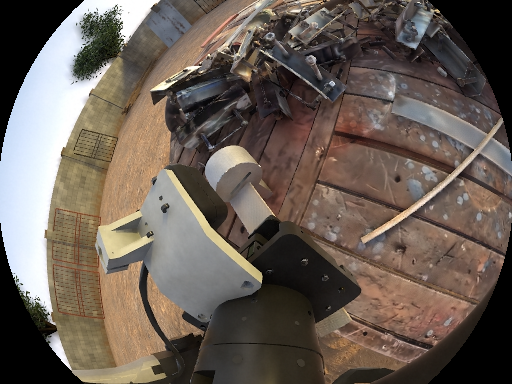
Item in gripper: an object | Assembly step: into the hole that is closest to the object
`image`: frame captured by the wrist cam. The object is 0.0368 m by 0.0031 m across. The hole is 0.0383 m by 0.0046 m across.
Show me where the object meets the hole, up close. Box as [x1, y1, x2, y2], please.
[190, 150, 290, 250]
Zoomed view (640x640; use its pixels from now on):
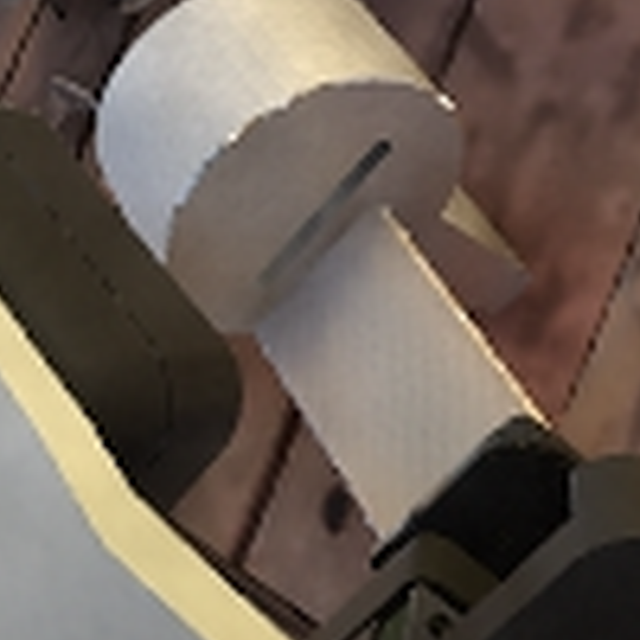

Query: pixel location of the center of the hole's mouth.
[320, 216]

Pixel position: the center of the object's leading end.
[315, 268]

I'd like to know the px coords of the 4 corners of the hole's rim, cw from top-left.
[381, 137], [395, 145], [265, 291], [249, 286]

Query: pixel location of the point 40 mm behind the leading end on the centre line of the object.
[422, 426]

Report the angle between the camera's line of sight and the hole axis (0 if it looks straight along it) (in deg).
53°

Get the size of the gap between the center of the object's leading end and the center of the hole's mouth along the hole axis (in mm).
1.8 mm

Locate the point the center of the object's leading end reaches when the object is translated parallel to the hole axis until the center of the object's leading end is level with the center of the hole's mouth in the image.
[311, 262]

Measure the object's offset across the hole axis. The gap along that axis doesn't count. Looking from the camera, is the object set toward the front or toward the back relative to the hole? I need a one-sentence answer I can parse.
It is set toward the back.

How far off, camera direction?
10.3 mm too far from the camera.

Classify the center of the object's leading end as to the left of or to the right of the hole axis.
Left

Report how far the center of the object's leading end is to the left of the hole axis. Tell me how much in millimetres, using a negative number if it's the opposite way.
6.4
